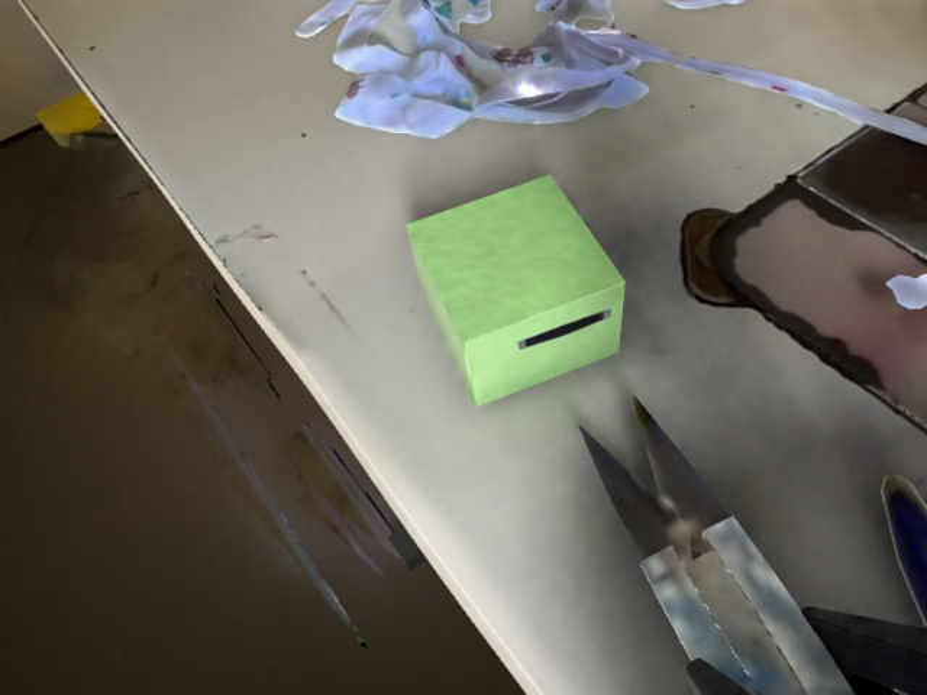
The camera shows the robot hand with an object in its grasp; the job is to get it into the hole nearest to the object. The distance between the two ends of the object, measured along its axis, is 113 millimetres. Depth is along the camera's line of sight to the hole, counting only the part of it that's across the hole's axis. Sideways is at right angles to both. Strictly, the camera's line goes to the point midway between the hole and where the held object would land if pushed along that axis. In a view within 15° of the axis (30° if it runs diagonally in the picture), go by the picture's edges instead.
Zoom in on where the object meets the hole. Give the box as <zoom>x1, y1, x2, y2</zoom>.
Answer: <zoom>410, 190, 890, 670</zoom>
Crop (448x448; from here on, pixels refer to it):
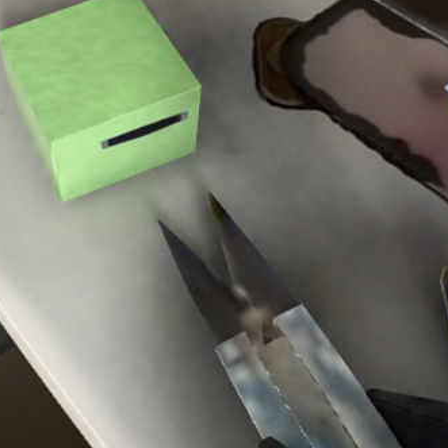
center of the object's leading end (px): (182, 204)
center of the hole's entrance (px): (144, 130)
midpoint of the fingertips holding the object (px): (320, 437)
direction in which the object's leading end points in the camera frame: [-0.35, -0.70, 0.62]
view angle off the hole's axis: 57 degrees

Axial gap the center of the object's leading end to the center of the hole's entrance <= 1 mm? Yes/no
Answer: no
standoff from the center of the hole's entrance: 24.5 mm
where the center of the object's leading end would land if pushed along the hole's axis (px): (145, 141)
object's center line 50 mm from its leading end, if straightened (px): (278, 366)

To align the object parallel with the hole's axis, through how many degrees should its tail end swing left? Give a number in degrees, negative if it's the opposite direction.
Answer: 1

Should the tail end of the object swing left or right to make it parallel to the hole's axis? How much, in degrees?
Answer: left, 1 degree

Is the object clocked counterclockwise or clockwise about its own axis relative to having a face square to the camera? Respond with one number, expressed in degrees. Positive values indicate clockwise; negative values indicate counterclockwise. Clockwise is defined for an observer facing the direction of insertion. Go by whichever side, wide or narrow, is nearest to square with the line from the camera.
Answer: 5

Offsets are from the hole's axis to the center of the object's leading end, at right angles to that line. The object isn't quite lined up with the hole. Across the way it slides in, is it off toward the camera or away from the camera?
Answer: away

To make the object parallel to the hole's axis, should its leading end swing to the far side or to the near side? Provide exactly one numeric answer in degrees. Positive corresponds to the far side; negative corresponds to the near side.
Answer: -2

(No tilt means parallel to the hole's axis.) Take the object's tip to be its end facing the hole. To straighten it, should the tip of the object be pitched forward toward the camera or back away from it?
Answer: The tip should be pitched forward toward the camera.
